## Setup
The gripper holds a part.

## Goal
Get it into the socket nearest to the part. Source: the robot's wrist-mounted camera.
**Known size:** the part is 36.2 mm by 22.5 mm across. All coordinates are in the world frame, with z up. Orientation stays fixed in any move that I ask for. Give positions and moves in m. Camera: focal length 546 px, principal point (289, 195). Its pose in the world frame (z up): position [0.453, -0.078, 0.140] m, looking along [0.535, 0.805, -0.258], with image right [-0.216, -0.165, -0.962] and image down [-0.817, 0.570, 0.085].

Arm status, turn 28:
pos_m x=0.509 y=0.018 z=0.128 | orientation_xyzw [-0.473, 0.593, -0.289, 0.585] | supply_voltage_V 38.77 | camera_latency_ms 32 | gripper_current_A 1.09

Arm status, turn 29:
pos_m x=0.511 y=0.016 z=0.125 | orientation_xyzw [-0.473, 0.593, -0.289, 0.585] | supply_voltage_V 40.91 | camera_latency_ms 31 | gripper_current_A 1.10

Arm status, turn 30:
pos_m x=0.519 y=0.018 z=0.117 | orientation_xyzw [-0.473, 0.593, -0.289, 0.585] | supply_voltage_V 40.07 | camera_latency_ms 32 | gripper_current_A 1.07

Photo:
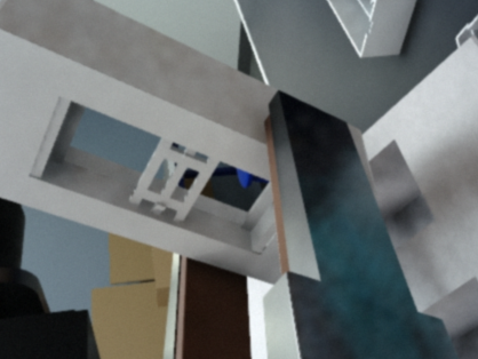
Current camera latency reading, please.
32 ms
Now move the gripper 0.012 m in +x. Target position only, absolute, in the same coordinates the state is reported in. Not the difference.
x=0.531 y=0.018 z=0.117
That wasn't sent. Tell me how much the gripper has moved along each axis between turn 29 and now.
x=0.008 y=0.002 z=-0.008
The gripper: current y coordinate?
0.018 m
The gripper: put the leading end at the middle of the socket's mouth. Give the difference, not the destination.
x=0.002 y=0.009 z=-0.011
